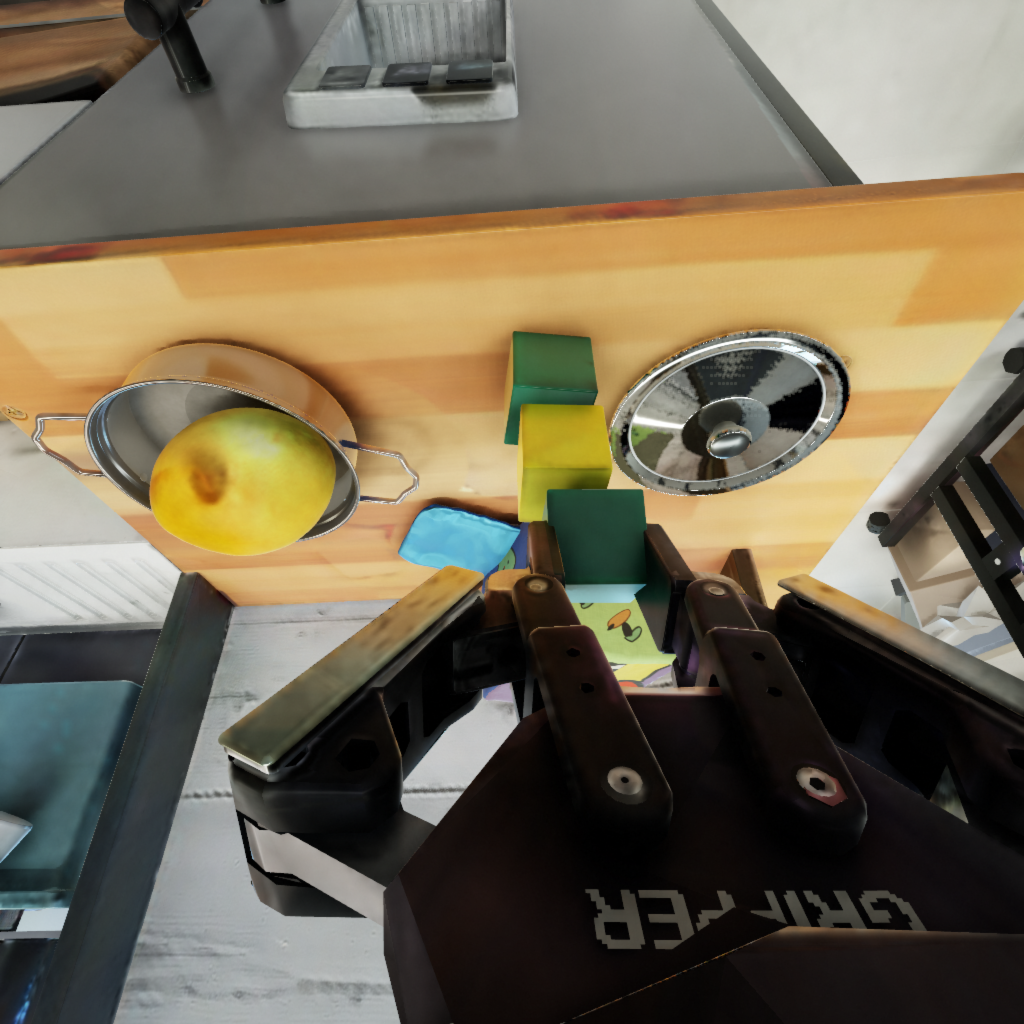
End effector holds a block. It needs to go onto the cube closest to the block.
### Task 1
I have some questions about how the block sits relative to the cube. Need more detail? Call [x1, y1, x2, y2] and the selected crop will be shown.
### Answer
[490, 380, 760, 650]
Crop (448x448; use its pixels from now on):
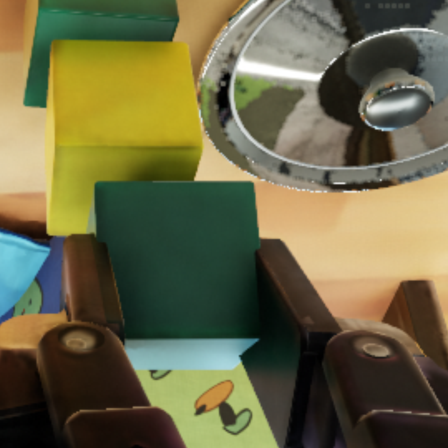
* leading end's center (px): (163, 208)
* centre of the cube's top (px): (121, 195)
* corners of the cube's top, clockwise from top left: (56, 143), (207, 147), (177, 240), (46, 237)
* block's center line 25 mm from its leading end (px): (170, 333)
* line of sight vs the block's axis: 69°
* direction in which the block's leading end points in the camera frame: [0.00, -0.94, 0.34]
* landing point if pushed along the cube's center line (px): (160, 182)

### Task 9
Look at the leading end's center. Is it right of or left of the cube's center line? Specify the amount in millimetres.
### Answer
right, 8.1 mm

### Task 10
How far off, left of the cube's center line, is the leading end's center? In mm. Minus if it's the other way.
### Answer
-8.1

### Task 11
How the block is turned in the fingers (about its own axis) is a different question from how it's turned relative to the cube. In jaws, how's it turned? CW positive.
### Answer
-2°

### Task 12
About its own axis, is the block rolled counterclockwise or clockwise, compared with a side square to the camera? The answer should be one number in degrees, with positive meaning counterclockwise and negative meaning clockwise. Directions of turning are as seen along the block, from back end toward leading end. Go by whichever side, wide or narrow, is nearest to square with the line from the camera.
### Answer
-9

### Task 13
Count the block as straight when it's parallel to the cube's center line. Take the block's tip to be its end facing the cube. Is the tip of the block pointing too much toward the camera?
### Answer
Yes

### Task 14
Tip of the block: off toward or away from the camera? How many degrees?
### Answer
Toward, 15°

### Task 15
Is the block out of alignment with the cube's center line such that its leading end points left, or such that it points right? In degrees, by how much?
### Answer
right, 3°

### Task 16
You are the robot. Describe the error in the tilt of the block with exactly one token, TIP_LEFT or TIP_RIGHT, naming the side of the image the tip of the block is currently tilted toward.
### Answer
TIP_RIGHT

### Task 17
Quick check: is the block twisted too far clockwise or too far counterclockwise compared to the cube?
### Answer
counterclockwise

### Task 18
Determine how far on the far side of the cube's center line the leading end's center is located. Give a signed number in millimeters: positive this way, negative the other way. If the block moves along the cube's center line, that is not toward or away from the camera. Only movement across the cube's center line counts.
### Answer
-3.0

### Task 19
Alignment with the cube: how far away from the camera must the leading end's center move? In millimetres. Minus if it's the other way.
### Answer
3.0
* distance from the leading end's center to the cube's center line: 8.6 mm
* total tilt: 15°
